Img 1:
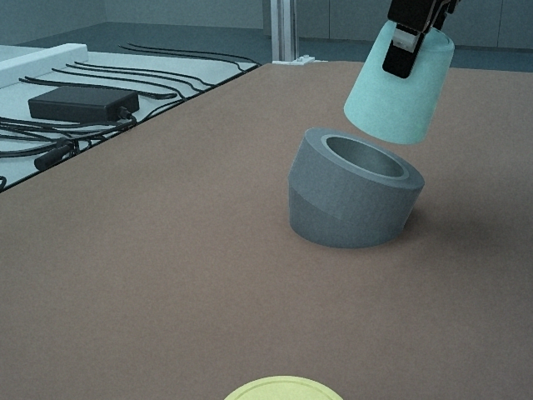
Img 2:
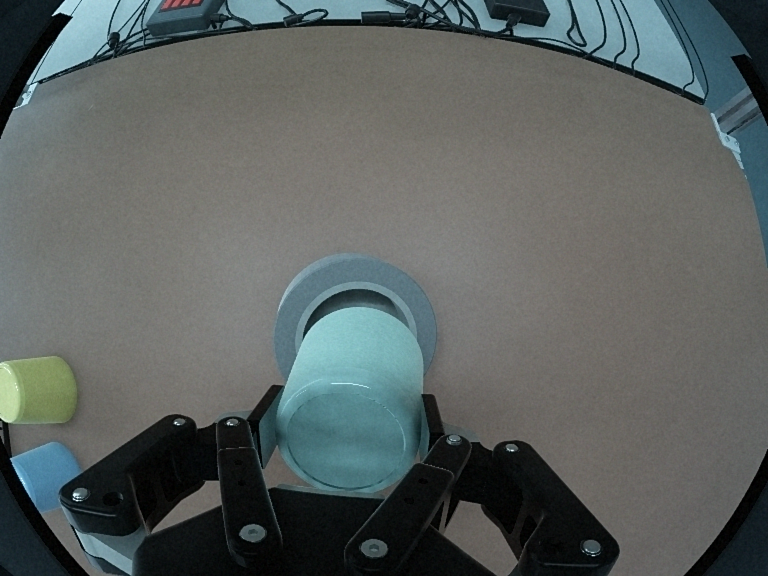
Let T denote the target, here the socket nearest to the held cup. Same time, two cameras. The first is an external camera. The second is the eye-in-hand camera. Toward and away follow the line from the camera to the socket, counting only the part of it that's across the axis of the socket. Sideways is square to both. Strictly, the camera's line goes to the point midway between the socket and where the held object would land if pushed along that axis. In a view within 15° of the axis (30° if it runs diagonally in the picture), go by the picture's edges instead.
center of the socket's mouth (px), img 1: x=365, y=156
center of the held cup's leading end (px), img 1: x=384, y=120
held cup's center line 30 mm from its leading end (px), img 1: x=397, y=89
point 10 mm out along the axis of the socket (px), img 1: x=369, y=146
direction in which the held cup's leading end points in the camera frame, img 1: [-0.24, 0.78, 0.57]
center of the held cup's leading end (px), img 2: x=360, y=368
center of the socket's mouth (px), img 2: x=357, y=342
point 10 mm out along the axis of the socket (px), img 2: x=359, y=347
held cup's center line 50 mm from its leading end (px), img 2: x=352, y=408
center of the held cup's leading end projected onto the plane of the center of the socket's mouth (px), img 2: x=351, y=347
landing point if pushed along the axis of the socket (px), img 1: x=367, y=158

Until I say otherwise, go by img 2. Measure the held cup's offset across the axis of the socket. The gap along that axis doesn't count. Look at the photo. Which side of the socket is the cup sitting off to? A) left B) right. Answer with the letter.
A

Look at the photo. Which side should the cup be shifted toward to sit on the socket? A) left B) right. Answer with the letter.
B

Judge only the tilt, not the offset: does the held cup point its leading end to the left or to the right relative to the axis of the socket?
right

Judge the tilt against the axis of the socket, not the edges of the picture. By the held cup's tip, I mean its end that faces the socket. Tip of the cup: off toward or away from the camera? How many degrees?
Away, 5.4°

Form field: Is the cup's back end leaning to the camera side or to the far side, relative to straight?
The back end leans 5.4° to the camera side.

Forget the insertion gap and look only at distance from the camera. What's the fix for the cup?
Move it toward the camera.

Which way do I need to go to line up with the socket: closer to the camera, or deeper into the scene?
Closer to the camera.
